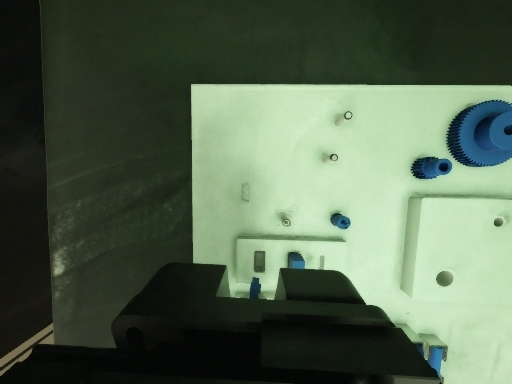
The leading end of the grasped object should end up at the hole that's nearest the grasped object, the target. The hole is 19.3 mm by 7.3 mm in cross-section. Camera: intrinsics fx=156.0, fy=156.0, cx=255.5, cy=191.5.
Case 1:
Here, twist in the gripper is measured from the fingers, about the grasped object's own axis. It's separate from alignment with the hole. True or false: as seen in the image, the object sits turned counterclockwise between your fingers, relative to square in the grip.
False
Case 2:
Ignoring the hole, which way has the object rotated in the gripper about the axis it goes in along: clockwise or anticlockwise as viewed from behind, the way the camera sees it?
clockwise
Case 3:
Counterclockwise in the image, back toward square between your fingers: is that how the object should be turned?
Yes
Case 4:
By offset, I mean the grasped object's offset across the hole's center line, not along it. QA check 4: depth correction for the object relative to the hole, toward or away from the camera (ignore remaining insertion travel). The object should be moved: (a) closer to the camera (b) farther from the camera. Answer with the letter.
a
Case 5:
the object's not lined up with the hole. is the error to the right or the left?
to the left
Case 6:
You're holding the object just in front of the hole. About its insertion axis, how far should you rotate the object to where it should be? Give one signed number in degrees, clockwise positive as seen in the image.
-9.2°
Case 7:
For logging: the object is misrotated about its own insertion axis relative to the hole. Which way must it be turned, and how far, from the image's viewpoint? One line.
counterclockwise 9.2 degrees
